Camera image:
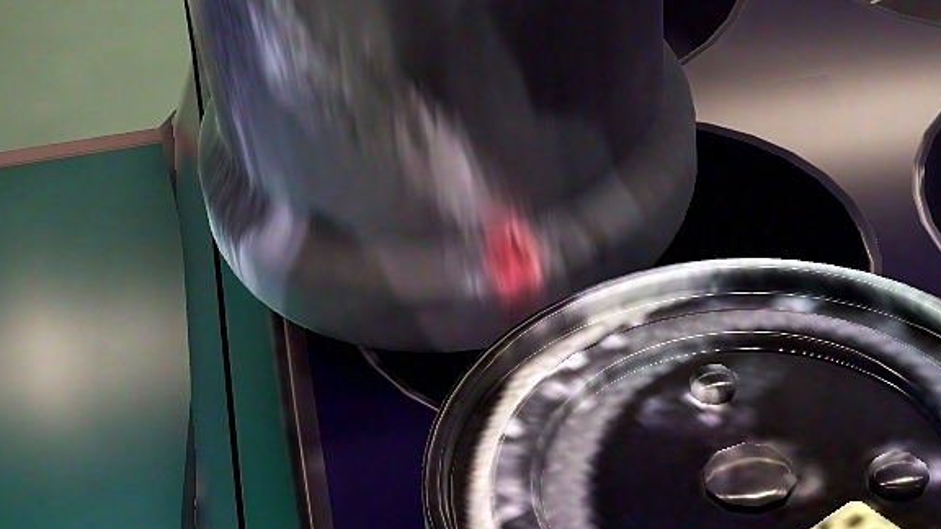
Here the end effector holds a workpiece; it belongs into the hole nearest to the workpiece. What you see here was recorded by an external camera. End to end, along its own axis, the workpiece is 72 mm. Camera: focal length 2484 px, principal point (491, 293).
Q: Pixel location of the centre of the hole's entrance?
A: (608, 267)

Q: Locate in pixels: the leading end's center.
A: (452, 179)

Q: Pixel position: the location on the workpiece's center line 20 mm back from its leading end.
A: (438, 73)

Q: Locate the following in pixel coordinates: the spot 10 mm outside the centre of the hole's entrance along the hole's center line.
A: (605, 210)

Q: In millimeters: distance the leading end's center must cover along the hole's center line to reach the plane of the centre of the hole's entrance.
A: 8.3 mm

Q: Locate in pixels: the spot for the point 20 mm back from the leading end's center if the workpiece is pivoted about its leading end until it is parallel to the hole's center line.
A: (441, 63)

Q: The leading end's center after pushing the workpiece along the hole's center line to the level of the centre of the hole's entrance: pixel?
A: (456, 225)

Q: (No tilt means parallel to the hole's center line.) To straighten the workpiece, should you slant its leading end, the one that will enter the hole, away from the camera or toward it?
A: toward

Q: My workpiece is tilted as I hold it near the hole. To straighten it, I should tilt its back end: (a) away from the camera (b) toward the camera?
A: a

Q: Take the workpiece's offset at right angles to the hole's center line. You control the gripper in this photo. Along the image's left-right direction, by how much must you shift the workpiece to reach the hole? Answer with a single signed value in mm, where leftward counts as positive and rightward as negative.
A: -21.5 mm

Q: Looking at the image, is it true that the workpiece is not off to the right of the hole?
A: Yes

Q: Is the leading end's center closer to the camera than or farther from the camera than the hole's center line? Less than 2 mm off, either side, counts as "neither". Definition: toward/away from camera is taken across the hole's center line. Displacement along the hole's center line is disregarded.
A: Farther

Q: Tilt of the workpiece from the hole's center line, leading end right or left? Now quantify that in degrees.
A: 1.3° right
